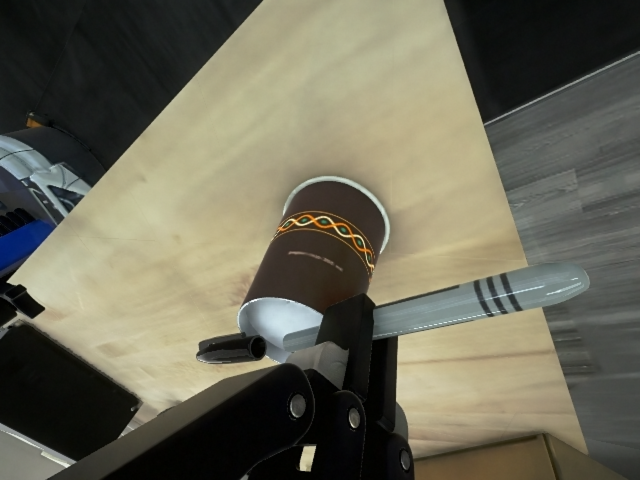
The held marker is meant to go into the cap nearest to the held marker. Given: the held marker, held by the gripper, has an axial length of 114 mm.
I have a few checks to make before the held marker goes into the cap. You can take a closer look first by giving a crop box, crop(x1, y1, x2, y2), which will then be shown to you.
crop(220, 300, 330, 410)
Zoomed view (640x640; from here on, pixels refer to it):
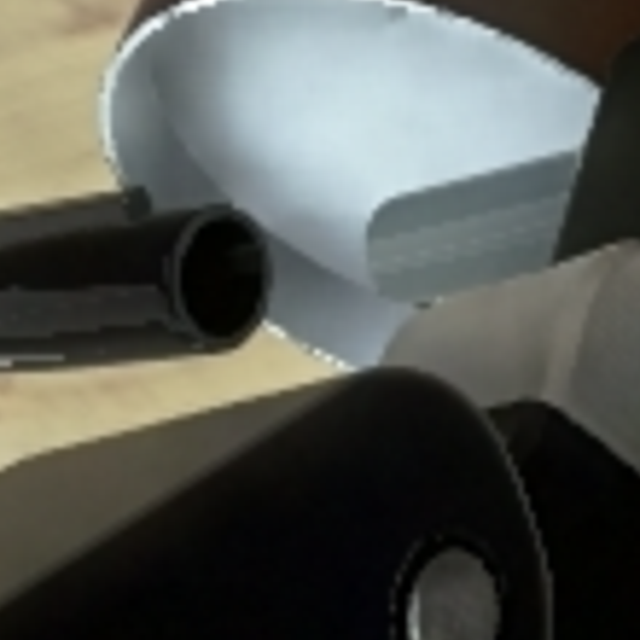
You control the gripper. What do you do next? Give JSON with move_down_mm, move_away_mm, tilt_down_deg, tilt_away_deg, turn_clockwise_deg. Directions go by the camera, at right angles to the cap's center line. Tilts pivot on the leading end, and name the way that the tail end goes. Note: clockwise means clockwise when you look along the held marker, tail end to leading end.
{"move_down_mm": 0.1, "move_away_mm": -2.3, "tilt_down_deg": 3, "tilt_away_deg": 10, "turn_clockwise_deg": 0}
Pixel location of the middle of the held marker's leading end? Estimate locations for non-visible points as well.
[405, 249]
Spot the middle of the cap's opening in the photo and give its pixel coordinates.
[223, 276]
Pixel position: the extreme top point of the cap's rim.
[220, 216]
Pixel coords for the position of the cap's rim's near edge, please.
[179, 282]
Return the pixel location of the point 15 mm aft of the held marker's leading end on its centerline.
[525, 221]
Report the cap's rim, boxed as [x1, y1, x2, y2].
[180, 217, 263, 338]
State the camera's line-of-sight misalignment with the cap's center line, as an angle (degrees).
43.9°
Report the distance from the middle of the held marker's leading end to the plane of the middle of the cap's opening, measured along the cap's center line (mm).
19.7 mm
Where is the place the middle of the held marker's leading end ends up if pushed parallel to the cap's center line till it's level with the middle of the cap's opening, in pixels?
[241, 272]
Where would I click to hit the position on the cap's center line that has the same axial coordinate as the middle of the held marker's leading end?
[388, 252]
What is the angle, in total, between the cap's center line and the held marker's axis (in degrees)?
10.1°
